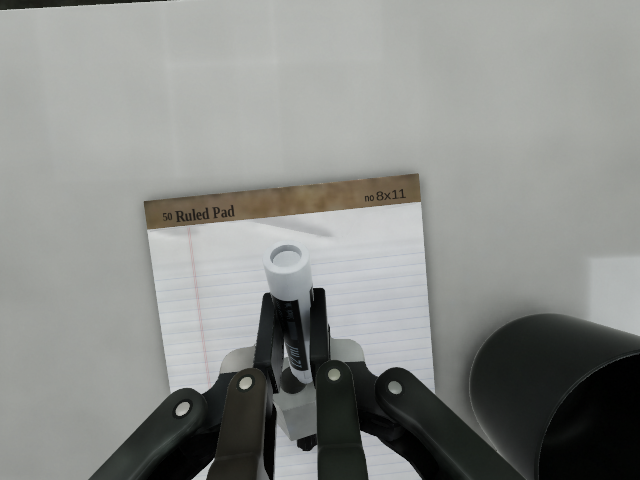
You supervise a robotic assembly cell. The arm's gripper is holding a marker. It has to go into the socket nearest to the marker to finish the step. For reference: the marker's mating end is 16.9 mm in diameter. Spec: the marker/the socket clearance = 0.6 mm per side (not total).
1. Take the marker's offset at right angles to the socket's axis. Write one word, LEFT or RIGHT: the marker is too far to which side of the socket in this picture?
RIGHT

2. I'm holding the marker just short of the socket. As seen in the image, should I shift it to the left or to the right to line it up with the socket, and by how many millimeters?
To the left, 8.3 mm

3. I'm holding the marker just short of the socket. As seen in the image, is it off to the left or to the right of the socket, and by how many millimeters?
To the right, 8.3 mm

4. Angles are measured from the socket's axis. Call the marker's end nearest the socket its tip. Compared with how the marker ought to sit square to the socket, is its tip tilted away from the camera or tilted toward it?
Away from the camera

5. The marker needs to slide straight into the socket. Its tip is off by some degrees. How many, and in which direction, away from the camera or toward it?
8 degrees, away from the camera.

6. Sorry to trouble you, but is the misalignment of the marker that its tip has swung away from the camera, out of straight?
Yes
